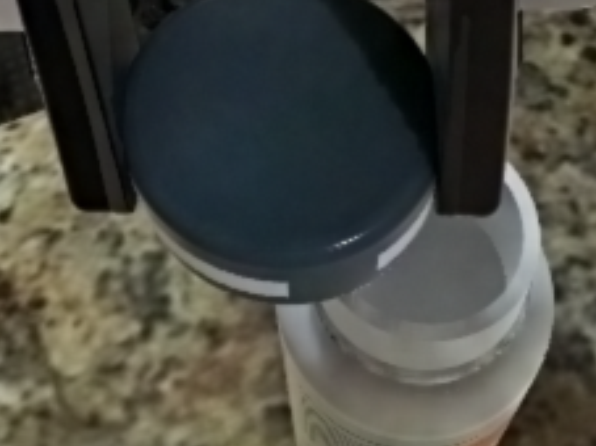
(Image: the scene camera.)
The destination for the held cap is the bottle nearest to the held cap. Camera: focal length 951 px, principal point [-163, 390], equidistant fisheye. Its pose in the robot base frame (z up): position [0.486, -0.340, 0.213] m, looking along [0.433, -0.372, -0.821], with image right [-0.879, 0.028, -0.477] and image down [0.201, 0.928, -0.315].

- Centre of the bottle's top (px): [424, 225]
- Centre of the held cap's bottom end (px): [285, 160]
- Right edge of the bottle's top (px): [540, 231]
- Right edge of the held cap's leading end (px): [436, 165]
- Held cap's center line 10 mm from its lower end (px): [280, 120]
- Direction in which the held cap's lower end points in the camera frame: [0.47, 0.25, 0.85]
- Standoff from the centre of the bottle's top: 25 mm
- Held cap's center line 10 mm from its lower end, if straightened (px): [278, 116]
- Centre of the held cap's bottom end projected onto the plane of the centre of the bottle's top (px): [298, 250]
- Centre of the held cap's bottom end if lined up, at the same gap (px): [434, 130]
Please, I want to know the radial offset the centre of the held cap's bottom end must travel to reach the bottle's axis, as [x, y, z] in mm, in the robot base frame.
[-20.0, 0.7, 0.0]
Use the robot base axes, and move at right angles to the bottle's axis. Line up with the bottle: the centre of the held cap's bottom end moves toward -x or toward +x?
-x
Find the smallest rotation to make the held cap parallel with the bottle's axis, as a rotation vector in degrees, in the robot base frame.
[4, 0, 0]
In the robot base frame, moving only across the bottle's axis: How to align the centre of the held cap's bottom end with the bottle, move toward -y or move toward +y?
+y
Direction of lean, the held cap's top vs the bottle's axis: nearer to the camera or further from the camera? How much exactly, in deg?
Nearer, 4°
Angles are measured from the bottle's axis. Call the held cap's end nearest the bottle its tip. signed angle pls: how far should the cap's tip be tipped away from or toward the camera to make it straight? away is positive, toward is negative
-4°
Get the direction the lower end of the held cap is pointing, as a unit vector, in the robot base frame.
[0.01, -0.07, -1.00]
